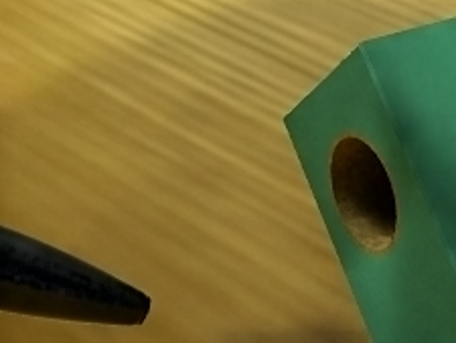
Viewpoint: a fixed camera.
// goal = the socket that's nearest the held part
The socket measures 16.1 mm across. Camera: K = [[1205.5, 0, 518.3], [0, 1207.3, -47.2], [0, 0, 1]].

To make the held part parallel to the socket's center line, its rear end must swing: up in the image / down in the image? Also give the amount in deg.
down, 36.1°
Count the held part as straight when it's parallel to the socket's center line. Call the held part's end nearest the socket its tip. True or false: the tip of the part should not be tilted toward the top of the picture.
False
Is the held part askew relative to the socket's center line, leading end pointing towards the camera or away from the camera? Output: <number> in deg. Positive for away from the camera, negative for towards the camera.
-1.8
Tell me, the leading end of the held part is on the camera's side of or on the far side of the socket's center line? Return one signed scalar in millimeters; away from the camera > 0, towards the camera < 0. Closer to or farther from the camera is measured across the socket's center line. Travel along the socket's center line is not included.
-1
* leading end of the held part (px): (148, 312)
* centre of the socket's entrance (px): (362, 193)
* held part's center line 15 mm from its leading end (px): (24, 276)
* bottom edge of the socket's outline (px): (381, 249)
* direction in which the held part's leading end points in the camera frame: [0.82, 0.40, 0.40]
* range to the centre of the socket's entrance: 17.1 cm
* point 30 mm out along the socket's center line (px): (158, 266)
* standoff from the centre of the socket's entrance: 33 mm
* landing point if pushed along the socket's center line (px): (376, 225)
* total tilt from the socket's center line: 36.2°
